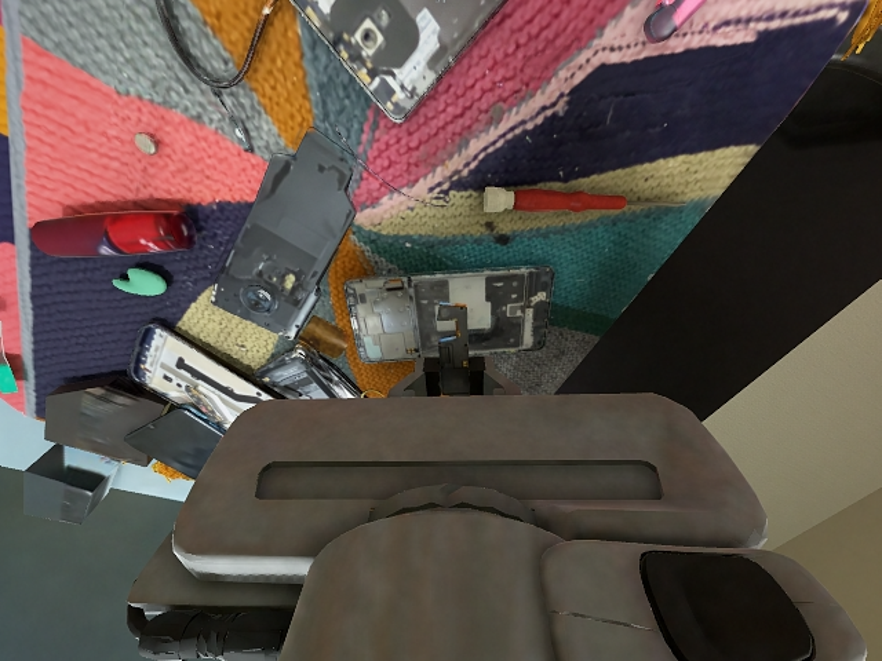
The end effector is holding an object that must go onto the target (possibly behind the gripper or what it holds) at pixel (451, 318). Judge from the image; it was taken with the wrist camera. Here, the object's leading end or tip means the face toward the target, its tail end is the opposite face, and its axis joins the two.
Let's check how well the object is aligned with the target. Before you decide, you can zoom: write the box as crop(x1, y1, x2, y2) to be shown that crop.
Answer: crop(300, 110, 660, 470)
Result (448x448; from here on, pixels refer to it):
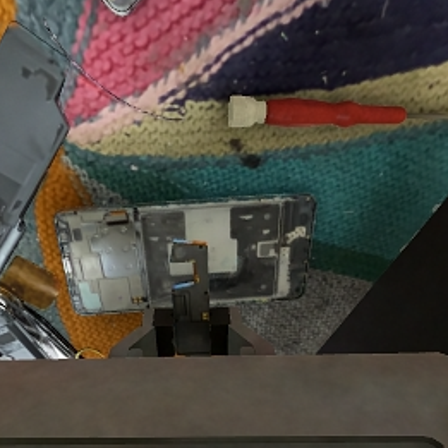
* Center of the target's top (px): (187, 259)
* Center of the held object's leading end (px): (191, 301)
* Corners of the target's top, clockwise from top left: (50, 210), (319, 193), (305, 302), (74, 316)
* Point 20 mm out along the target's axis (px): (189, 276)
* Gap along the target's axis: 63.0 mm
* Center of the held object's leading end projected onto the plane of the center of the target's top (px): (185, 241)
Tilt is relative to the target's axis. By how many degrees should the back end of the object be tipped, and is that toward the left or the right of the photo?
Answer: 3°, toward the right.
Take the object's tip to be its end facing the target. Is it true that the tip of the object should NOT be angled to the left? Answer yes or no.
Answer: no
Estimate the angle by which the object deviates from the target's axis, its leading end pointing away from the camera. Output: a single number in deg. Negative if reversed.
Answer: 1
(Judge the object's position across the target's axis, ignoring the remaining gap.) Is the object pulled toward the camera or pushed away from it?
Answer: pulled
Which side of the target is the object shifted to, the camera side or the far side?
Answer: The camera side, 12.9 mm.
